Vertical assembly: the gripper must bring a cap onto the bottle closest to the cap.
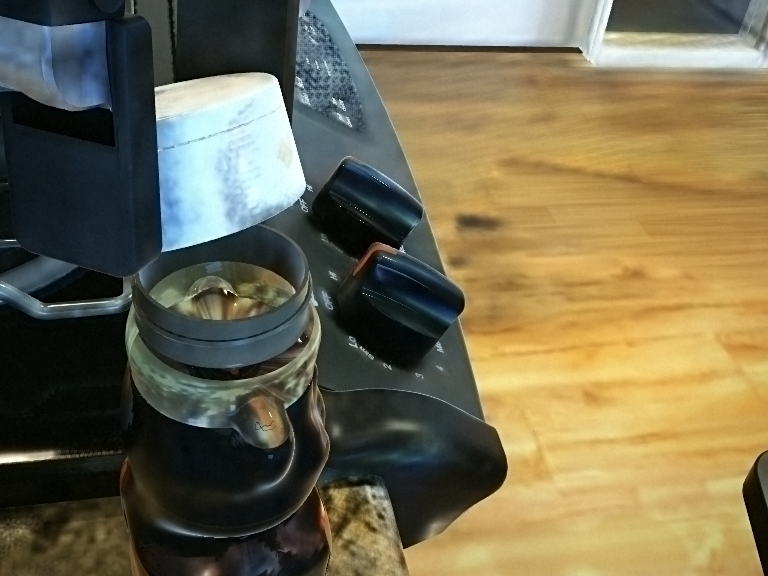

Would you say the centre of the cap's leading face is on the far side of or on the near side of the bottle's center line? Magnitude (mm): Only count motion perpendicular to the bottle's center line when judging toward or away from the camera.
9.6 mm to the near side

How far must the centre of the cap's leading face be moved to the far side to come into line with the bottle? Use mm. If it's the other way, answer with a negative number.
9.6

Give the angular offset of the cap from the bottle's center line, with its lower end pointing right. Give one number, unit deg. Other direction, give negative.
13

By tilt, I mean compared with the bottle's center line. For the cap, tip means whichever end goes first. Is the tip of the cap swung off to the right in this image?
Yes.

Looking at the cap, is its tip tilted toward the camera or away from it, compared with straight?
toward

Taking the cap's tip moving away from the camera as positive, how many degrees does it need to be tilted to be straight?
19°
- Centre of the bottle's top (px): (223, 266)
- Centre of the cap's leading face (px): (188, 211)
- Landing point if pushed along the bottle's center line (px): (192, 299)
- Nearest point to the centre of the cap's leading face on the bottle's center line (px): (221, 181)
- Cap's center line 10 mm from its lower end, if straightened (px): (186, 160)
